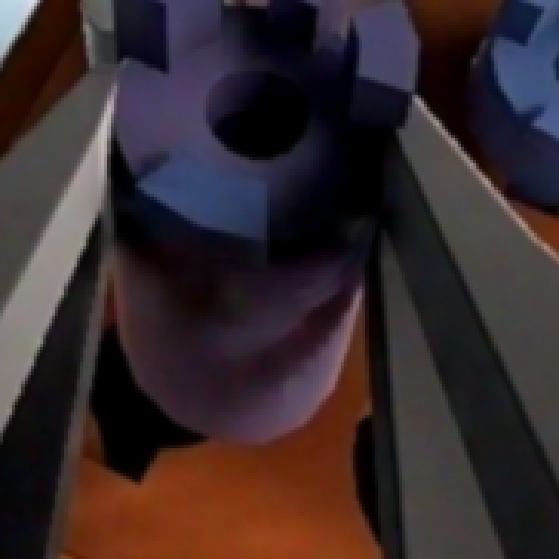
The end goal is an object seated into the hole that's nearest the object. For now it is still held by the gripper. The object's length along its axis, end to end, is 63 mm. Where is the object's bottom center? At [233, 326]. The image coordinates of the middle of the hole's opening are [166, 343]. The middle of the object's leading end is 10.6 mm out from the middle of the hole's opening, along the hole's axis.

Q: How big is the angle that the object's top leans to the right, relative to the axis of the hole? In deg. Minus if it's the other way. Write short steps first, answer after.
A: Bottom at [233, 326]
50 mm back along its center line: [248, 117]
If it were straight, that would be at [256, 177]
The difference has a component of 6.5 px to the left
At about 10.44 px/mm, that's 6.5 / 10.44 = 0.6 mm
Its top leans asin(0.6 / 50) = 1° that way, so its bottom points to the right
Final answer: -1
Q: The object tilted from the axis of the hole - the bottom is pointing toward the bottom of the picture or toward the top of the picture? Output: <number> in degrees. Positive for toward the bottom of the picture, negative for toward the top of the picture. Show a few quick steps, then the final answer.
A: Bottom at [233, 326]
50 mm back along its center line: [248, 117]
If it were straight, that would be at [256, 177]
The difference has a component of 62.4 px toward the top of the picture
At about 10.02 px/mm, that's 62.4 / 10.02 = 6.2 mm
Its top leans asin(6.2 / 50) = 7° that way, so its bottom points toward the bottom of the picture
Final answer: 7
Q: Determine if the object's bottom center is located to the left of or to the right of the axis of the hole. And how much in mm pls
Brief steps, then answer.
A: Bottom at [233, 326], hole at [166, 343]
Gap along the axis ≈ 10.6 mm
Pushed straight in, it lands at [230, 347]
Its miss has a component of 63.4 px to the right
Scale that way ≈ 7.31 px/mm
Offset = 63.4 / 7.31 = 8.7 mm
Final answer: right, 8.7 mm
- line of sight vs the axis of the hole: 14°
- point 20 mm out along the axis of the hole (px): [166, 300]
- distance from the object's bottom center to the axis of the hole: 8.7 mm
